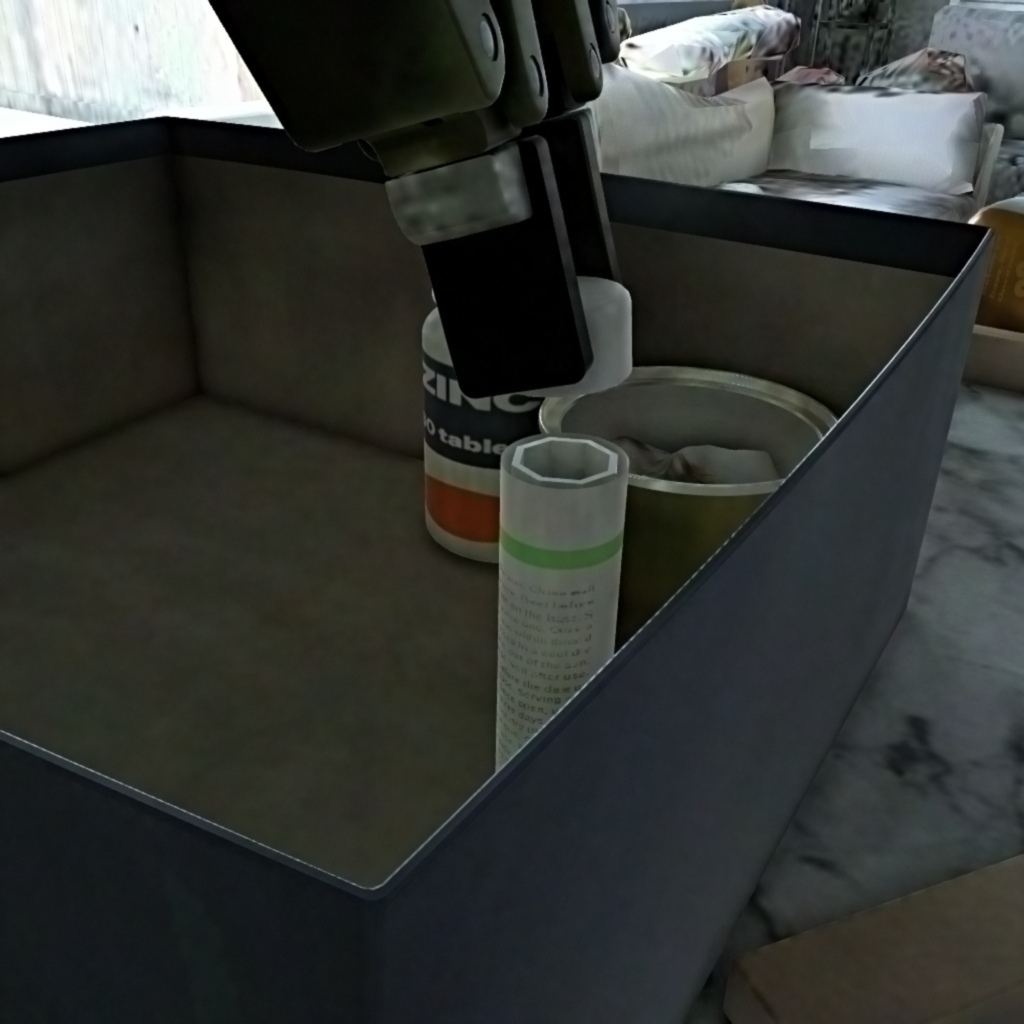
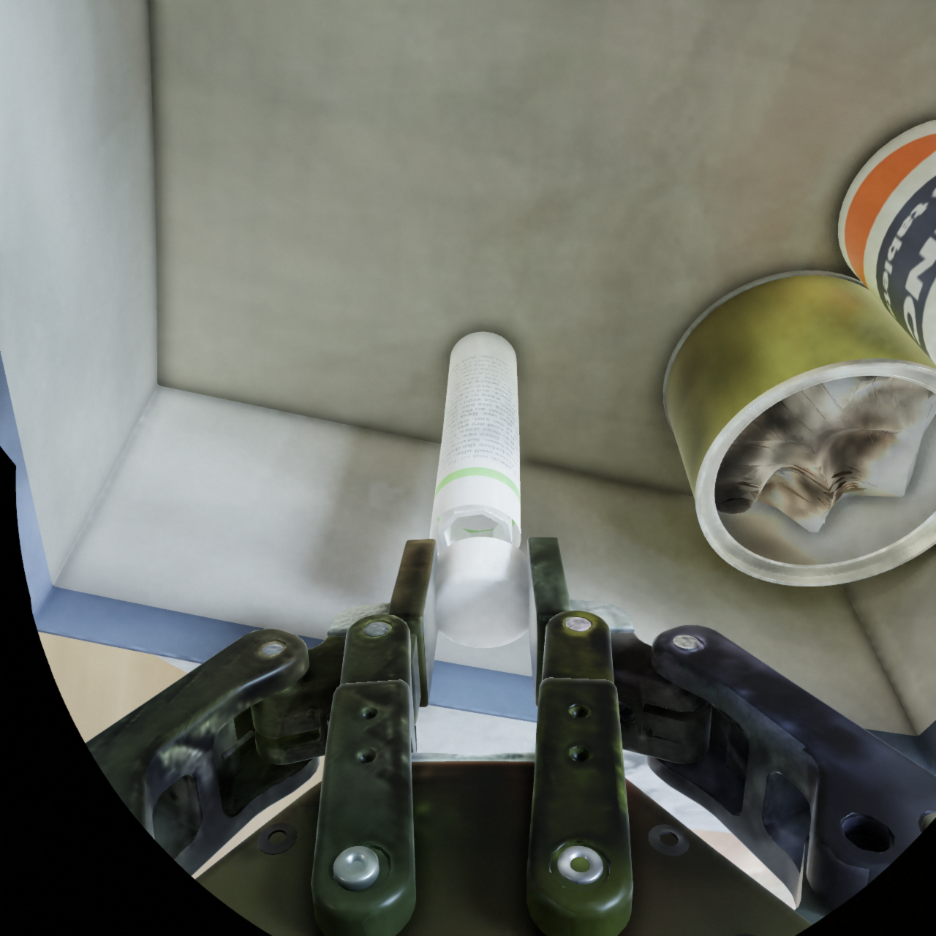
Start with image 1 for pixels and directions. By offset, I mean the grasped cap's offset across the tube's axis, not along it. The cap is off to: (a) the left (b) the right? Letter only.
a

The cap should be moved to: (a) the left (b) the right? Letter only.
b

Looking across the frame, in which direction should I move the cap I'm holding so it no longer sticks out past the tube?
To the right.

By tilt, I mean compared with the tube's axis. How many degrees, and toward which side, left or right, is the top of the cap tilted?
5 degrees, left

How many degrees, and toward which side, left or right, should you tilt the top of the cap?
5 degrees, right

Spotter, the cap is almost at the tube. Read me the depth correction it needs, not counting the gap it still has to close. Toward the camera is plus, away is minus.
+2.7 mm

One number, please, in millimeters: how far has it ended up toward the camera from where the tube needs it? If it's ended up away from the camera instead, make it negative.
-2.7 mm

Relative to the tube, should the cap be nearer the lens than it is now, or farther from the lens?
Nearer
